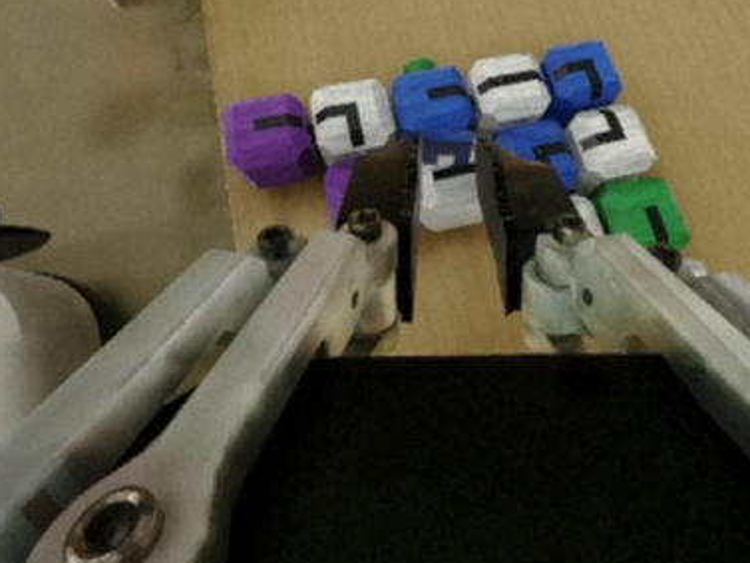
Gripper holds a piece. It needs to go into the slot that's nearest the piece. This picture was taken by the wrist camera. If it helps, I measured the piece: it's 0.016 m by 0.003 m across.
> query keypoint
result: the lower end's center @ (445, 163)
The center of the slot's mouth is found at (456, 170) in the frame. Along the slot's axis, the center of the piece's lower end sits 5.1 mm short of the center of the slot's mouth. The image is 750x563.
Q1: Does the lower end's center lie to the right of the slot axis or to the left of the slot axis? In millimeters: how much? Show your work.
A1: Lower end at (445, 163), slot at (456, 170)
Gap along the axis ≈ 5.1 mm
Pushed straight in, it lands at (443, 169)
Its miss has a component of 12.6 px to the left
Scale that way ≈ 2.82 px/mm
Offset = 12.6 / 2.82 = 4.5 mm
=> left, 4.5 mm
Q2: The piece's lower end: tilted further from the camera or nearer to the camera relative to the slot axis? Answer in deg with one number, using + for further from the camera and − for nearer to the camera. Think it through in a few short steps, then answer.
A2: If it were straight, the piece would be seen about 24° from end-on
It's seen about 21° from end-on
Its top leans 24 - 21 = 3° nearer to the camera, so its lower end points further from the camera
=> 3
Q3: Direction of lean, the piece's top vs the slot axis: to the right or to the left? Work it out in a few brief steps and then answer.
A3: Lower end at (445, 163)
20 mm back along its center line: (447, 139)
If it were straight, that would be at (451, 137)
The difference has a component of 3.4 px to the left
At about 3.33 px/mm, that's 3.4 / 3.33 = 1.0 mm
Its top leans asin(1.0 / 20) = 3° that way, so its lower end points to the right
=> left
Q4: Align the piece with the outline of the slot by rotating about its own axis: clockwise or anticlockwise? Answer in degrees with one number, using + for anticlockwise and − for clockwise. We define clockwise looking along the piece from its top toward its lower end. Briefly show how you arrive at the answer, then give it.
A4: Across its lower end, its midline runs from (423, 163) to (467, 163)
Matched to the slot, that would run from (423, 168) to (466, 158)
So it's rolled about 14° clockwise
=> 14
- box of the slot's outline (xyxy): [432, 161, 479, 179]
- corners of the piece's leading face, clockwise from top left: (423, 160), (467, 160), (467, 166), (423, 166)
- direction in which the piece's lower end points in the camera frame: [-0.01, 0.30, 0.95]
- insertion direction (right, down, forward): [-0.08, 0.33, 0.94]
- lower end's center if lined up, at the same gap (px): (458, 164)
